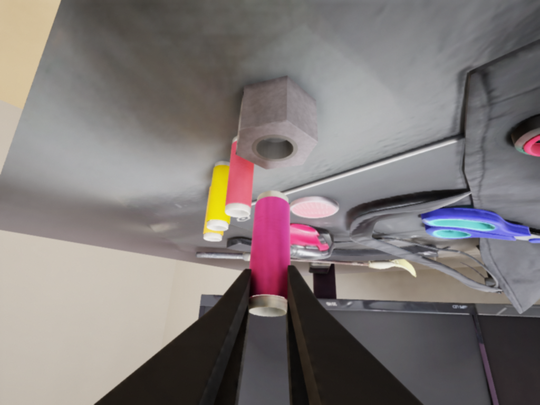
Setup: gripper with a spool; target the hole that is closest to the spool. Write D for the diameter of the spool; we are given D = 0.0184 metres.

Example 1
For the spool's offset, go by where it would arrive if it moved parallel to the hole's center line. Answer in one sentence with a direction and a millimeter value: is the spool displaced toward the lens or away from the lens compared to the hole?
It is displaced 4.4 mm away from the lens.

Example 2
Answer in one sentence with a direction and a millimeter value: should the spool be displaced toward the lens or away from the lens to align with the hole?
It should be displaced 4.4 mm toward the lens.

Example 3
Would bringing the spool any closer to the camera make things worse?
No

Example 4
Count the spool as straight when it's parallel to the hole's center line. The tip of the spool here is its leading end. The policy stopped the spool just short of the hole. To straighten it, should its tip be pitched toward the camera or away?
Its tip should be pitched toward the camera.

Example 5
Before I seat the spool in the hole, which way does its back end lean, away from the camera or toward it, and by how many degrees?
Toward the camera, by 14.2 degrees.
